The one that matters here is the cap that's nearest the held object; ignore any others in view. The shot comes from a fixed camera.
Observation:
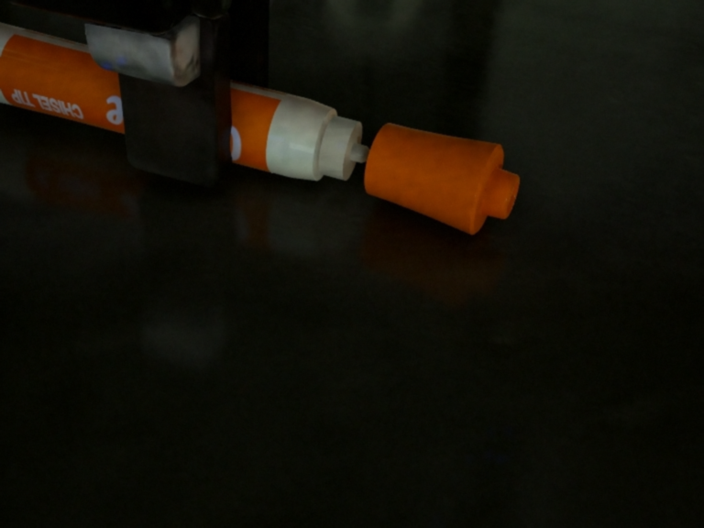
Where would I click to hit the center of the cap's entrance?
(379, 159)

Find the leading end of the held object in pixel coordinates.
(370, 155)

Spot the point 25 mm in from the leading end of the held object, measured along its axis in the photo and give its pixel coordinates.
(260, 128)

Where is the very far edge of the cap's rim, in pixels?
(389, 161)

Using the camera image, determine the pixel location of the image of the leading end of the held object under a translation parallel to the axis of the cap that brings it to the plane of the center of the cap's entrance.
(379, 158)

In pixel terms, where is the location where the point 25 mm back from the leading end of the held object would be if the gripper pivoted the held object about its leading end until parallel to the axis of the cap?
(267, 125)

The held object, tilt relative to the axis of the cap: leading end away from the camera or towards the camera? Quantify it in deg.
7.7 degrees away

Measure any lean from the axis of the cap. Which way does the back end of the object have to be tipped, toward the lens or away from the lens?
Away from the lens

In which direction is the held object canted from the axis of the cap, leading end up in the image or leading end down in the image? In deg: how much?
2.0 degrees up
